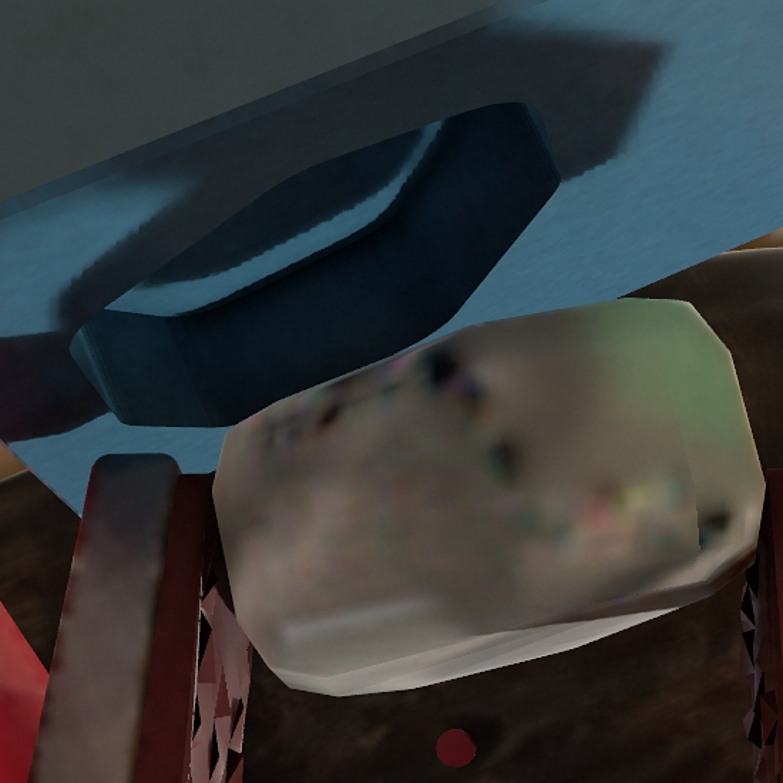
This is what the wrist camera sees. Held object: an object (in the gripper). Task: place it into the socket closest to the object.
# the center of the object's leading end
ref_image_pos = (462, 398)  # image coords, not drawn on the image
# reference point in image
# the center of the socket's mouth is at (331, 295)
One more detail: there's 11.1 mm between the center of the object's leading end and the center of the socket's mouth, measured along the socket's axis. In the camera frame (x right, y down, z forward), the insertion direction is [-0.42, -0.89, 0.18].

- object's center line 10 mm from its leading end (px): (495, 541)
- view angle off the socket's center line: 72 degrees
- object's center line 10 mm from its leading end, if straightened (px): (524, 532)
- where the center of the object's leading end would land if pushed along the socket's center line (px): (395, 255)

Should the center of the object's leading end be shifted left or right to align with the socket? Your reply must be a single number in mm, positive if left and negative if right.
+5.2

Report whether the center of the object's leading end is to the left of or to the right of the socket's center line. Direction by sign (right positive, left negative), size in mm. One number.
+5.2

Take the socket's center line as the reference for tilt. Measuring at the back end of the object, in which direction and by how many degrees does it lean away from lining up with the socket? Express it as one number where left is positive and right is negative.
+12°

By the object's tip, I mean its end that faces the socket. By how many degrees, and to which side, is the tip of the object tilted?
12° to the right

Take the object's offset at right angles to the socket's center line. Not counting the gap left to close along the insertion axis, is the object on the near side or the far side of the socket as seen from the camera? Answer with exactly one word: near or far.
near

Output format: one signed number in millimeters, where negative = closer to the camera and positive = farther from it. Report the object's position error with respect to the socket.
-2.0
